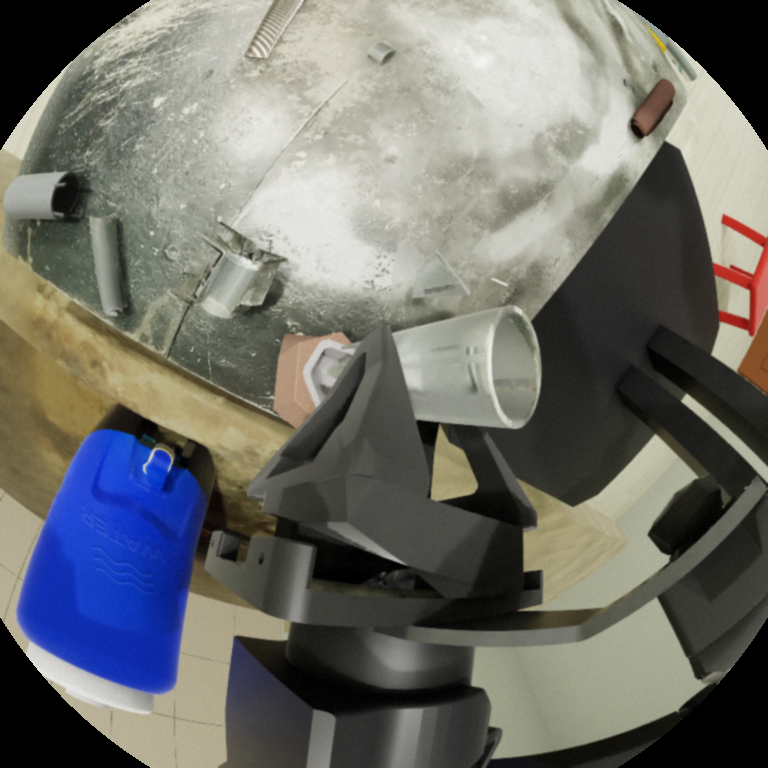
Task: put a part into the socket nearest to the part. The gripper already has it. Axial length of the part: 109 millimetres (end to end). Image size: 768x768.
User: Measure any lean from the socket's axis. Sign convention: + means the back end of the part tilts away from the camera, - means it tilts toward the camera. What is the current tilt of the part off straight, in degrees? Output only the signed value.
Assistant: -15
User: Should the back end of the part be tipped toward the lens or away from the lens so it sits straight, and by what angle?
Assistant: Away from the lens, 15°
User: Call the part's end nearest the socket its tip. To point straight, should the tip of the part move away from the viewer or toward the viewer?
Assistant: toward
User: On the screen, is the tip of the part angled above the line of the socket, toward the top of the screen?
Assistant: Yes
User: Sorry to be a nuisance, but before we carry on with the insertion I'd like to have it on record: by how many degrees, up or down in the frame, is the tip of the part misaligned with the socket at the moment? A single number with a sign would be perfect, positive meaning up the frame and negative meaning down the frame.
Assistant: +8°
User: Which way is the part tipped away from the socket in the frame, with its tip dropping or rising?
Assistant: rising
